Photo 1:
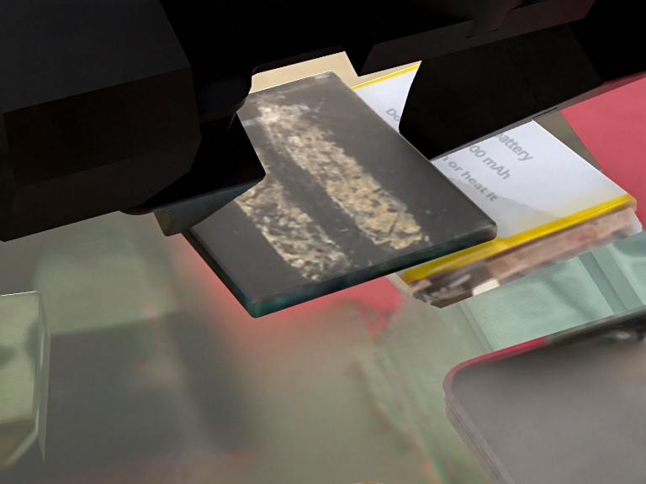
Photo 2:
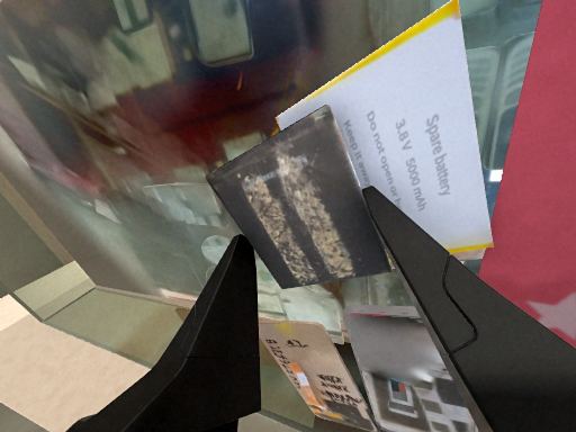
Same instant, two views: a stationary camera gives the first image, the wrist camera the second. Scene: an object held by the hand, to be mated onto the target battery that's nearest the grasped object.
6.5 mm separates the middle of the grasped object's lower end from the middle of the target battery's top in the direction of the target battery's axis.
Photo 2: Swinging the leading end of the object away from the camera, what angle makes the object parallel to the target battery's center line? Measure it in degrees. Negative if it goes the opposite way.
1
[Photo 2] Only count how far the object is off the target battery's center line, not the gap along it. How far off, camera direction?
24.3 mm too far from the camera.
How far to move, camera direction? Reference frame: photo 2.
24.3 mm toward the camera.
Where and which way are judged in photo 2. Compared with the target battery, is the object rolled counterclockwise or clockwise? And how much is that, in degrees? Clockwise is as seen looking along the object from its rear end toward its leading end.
0 degrees
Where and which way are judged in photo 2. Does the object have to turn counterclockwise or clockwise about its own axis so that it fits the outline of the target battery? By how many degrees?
0 degrees
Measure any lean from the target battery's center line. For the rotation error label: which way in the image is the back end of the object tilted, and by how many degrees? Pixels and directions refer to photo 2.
Right, 4°
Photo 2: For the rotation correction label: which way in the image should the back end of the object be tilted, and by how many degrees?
Left, 4°
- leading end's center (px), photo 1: x=295, y=192
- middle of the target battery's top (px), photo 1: x=430, y=158
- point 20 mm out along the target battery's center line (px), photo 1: x=426, y=85
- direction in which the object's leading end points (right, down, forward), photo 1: [0.00, 0.81, 0.59]
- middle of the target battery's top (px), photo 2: x=381, y=180
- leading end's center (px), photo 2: x=299, y=219
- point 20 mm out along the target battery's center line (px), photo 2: x=386, y=198
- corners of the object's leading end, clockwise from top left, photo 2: x=208, y=174, x=328, y=101, x=391, y=266, x=283, y=284
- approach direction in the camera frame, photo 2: [0.33, -0.45, 0.83]
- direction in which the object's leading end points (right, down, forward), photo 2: [0.25, -0.48, 0.84]
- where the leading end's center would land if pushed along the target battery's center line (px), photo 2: x=303, y=213
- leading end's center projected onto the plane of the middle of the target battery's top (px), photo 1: x=298, y=215
